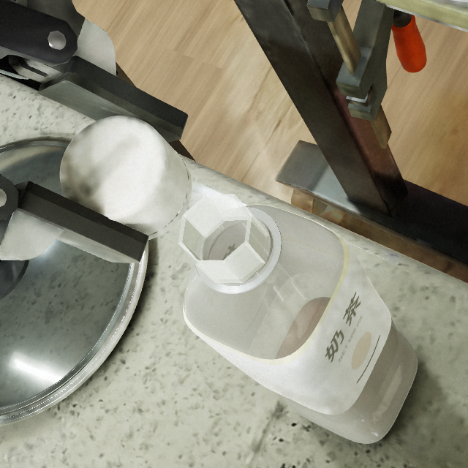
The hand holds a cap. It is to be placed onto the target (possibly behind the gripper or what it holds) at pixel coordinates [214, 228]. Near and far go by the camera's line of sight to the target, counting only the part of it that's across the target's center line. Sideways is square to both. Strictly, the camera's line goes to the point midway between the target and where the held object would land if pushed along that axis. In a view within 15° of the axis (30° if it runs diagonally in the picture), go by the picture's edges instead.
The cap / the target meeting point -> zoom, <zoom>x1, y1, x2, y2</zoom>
<zoom>80, 100, 310, 330</zoom>
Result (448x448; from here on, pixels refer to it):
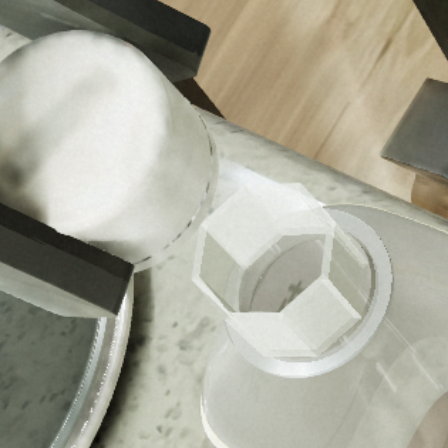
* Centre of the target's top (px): (263, 249)
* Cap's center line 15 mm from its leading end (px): (84, 145)
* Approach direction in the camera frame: [0.33, 0.38, 0.86]
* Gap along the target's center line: 0.0364 m
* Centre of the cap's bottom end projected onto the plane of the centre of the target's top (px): (210, 270)
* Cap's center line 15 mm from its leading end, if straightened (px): (74, 135)
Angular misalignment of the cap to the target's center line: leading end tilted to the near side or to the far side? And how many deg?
9.1° to the far side
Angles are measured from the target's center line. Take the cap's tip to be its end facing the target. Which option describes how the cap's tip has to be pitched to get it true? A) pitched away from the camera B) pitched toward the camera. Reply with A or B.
B
